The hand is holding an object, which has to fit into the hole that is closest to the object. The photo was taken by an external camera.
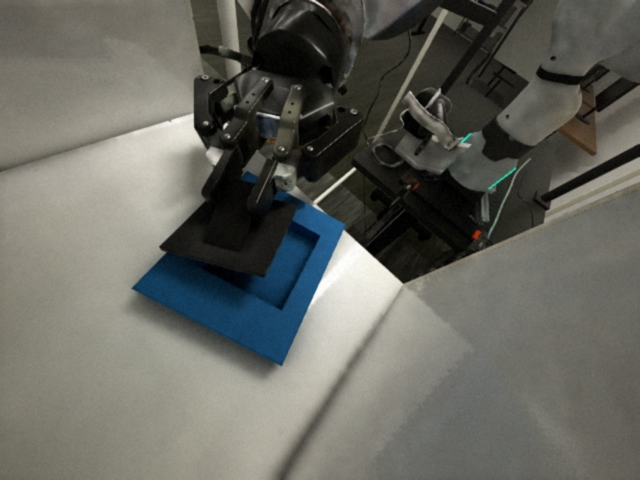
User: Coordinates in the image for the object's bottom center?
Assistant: [239, 227]
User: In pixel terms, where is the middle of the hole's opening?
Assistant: [264, 248]
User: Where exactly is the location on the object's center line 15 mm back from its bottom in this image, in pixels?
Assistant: [235, 211]
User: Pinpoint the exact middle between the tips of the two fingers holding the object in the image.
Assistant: [233, 209]
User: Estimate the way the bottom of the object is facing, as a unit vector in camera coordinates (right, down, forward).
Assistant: [-0.13, 0.66, 0.74]
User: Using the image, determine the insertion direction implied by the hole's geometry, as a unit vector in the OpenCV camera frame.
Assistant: [-0.27, 0.45, 0.85]
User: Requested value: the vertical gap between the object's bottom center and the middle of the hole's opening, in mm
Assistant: 14
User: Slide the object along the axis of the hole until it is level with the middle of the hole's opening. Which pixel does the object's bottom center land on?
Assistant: [240, 236]
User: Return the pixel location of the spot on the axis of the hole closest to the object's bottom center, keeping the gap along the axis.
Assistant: [265, 240]
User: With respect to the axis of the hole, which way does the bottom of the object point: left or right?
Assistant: Right
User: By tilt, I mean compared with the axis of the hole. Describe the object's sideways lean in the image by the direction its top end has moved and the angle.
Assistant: Left, 6°
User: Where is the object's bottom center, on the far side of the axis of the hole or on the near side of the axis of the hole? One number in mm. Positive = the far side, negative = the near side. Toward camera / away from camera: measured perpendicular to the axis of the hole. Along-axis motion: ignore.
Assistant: 11
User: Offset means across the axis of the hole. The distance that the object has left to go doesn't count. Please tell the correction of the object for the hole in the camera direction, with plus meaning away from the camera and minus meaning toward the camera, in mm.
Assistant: -11 mm
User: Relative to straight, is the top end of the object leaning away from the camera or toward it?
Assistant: It leans 15 degrees away from the camera.
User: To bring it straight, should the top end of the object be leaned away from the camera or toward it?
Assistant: Lean it 15 degrees toward the camera.
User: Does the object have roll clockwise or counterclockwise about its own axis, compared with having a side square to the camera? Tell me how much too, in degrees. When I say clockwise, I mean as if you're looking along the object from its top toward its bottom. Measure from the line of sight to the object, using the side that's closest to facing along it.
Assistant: 35° clockwise
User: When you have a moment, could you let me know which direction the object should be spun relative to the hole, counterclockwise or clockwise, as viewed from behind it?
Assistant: Clockwise
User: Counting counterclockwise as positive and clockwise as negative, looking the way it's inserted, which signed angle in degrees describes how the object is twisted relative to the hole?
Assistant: 9°
